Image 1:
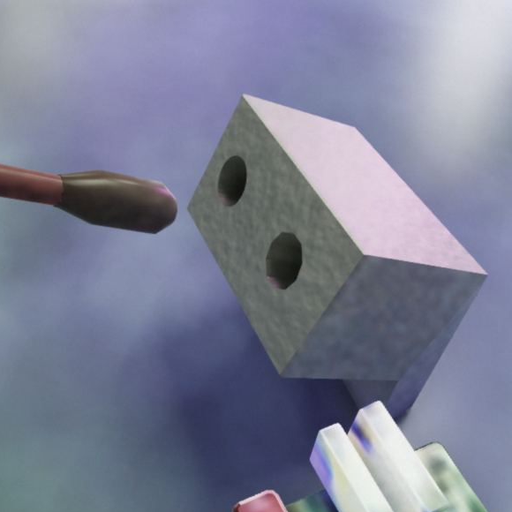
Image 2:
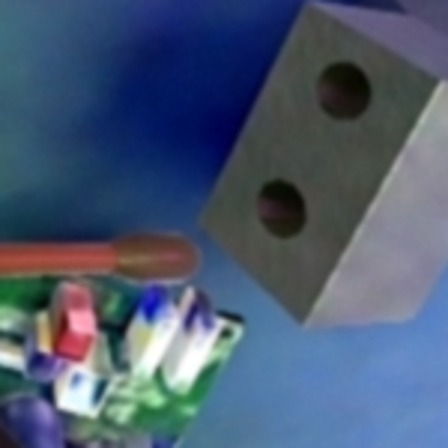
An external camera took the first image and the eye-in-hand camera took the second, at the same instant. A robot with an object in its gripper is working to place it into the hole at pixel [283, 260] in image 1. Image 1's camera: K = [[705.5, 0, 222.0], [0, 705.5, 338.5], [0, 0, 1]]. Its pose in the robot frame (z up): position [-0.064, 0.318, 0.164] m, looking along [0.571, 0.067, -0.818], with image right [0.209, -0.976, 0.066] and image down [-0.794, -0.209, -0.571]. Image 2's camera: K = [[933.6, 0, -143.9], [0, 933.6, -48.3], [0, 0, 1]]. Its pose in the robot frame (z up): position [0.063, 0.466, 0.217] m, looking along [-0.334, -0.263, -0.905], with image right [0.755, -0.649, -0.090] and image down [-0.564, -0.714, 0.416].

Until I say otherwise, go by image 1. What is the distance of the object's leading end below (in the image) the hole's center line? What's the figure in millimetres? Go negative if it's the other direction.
-5.8
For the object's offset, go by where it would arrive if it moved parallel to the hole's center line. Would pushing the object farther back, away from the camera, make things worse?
No
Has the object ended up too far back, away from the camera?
No
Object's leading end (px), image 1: (170, 210)
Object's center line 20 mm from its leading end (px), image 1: (57, 190)
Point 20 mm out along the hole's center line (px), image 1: (201, 248)
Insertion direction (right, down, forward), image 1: [0.83, 0.05, 0.56]
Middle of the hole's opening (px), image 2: (281, 208)
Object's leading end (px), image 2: (190, 257)
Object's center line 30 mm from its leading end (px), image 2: (64, 259)
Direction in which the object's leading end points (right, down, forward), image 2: [0.89, 0.13, 0.44]
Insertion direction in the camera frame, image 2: [0.89, 0.12, 0.45]
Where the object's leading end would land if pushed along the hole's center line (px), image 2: (307, 253)
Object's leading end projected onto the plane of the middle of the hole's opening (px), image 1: (314, 236)
